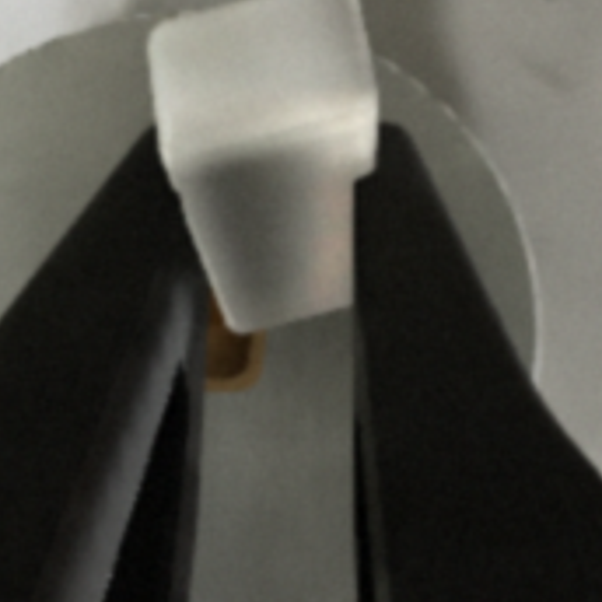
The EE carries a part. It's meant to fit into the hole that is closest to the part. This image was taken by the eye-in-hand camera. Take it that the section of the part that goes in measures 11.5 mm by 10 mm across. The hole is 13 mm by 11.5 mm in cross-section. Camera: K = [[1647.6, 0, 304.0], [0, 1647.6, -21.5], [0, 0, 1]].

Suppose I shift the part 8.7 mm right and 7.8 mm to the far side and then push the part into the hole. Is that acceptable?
Not yet. That move goes the wrong way. Twist the part 13 degrees clockwise, as seen from its rear end. Shift the part 8.7 mm left and 7.8 mm to the far side. Then guide it straight in.
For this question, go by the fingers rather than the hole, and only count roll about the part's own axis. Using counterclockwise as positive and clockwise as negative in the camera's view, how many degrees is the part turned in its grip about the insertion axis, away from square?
+11°
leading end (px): (284, 266)
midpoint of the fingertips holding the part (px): (280, 190)
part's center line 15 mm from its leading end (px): (267, 161)
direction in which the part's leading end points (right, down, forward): [0.06, 0.57, 0.82]
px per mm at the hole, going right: 12.4
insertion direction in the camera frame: [0.05, 0.57, 0.82]
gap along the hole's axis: 20.3 mm
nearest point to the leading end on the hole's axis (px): (140, 197)
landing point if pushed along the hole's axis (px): (300, 374)
